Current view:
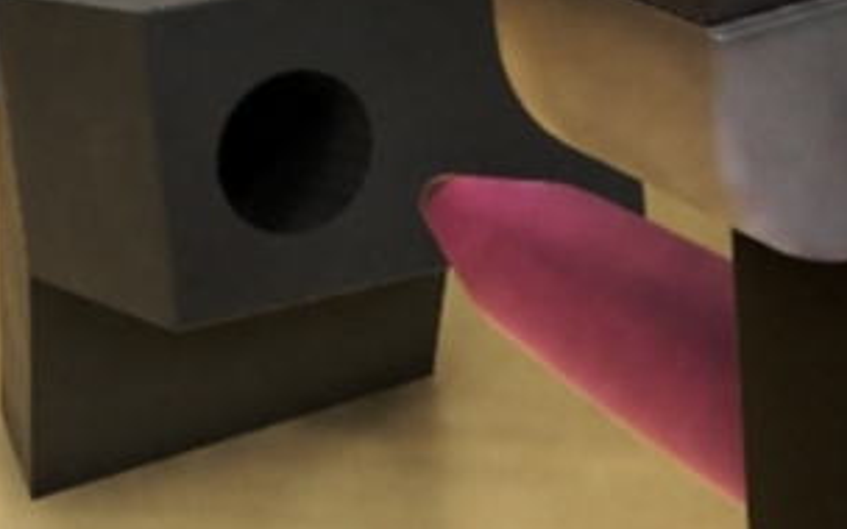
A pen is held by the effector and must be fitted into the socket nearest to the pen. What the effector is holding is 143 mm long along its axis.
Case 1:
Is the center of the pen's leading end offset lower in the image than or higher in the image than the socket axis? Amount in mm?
0.6 mm lower
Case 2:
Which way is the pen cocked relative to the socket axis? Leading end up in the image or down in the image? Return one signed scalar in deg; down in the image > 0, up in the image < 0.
-10
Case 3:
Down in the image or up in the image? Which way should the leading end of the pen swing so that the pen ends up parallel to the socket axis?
Down
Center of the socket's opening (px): (295, 153)
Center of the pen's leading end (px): (437, 194)
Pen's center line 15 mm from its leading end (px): (553, 266)
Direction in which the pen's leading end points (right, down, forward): [-0.32, -0.41, 0.86]
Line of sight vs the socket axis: 28°
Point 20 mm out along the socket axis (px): (440, 186)
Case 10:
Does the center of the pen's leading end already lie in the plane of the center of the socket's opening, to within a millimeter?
No
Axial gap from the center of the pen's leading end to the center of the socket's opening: 20.2 mm
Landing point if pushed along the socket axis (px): (291, 160)
